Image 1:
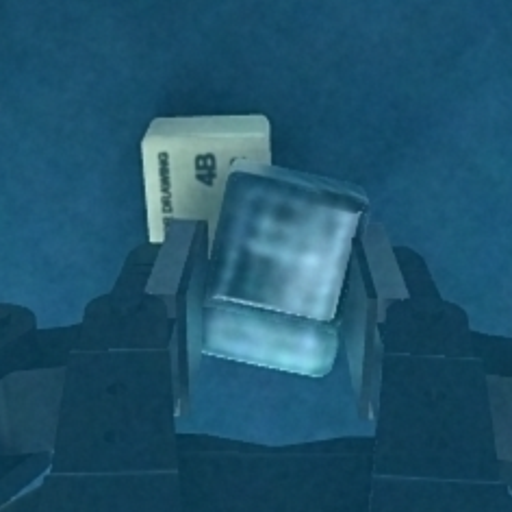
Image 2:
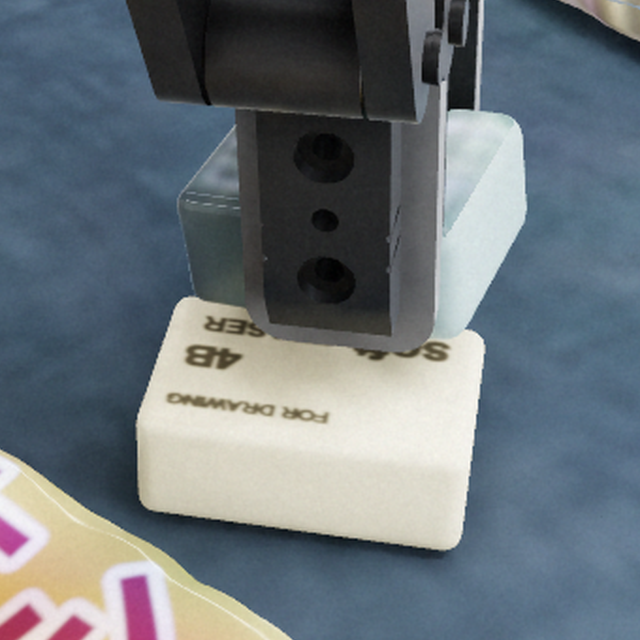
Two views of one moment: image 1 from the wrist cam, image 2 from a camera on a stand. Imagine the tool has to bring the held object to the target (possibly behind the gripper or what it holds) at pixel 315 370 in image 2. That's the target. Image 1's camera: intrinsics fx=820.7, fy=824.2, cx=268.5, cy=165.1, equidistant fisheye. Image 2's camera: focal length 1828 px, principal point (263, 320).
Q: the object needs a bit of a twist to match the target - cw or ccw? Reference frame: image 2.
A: ccw
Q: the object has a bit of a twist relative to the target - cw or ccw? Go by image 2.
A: cw
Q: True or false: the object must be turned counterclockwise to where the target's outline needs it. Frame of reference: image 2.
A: True
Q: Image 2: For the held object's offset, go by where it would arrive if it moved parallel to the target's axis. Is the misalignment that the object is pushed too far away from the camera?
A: Yes
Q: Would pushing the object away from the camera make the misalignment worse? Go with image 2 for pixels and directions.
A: Yes
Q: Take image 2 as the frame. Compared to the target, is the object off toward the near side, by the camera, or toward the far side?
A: Toward the far side, 14 mm.
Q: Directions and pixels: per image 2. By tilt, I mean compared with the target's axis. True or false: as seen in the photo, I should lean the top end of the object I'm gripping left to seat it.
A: False
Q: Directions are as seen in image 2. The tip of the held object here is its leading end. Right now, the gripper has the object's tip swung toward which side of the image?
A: Right
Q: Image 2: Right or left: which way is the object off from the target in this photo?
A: It's off to the right.
